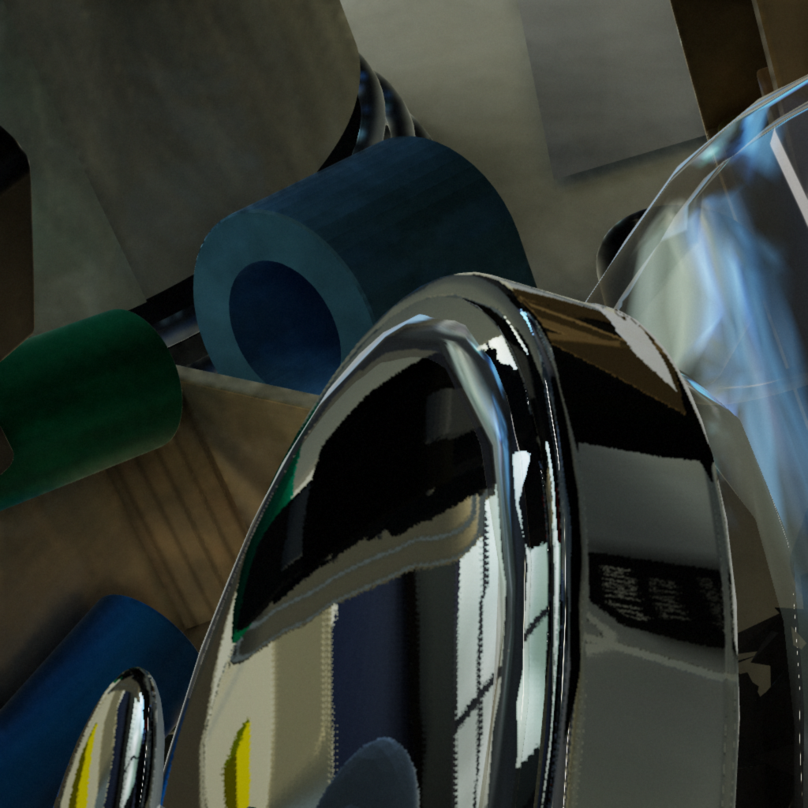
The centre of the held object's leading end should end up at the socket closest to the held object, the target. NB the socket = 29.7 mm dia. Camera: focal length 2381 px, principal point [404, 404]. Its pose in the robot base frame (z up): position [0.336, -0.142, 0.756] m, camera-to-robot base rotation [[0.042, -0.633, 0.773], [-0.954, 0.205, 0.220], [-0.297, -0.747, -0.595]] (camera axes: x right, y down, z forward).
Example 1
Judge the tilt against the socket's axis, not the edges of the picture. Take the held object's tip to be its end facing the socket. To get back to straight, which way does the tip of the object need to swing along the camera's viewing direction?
Away from the camera
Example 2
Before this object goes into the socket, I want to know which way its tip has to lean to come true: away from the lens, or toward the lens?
Away from the lens
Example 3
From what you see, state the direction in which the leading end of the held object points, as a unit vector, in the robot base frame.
[0.72, -0.58, -0.38]
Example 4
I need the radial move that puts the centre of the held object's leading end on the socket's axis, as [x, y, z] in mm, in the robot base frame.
[-3.3, -2.8, -3.8]
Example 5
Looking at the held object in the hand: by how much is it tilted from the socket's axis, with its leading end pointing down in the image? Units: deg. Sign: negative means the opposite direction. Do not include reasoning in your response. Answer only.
+6
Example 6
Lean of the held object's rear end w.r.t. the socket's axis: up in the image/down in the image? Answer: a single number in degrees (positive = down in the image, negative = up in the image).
-6
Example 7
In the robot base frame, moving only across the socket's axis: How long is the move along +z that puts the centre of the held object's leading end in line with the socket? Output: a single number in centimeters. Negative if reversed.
-0.4
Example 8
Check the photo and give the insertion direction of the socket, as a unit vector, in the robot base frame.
[0.79, -0.54, -0.30]
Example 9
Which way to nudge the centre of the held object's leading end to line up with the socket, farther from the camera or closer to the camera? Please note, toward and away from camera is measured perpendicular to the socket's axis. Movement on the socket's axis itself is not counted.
Closer
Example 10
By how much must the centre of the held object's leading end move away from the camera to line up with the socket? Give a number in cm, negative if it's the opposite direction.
-0.2
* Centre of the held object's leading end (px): [136, 378]
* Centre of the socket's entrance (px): [284, 331]
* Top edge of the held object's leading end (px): [107, 311]
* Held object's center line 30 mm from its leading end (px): [8, 425]
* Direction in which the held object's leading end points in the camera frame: [0.70, -0.29, 0.65]
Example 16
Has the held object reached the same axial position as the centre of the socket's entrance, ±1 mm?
No
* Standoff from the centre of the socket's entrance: 3.6 cm
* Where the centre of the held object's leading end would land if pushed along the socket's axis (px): [266, 309]
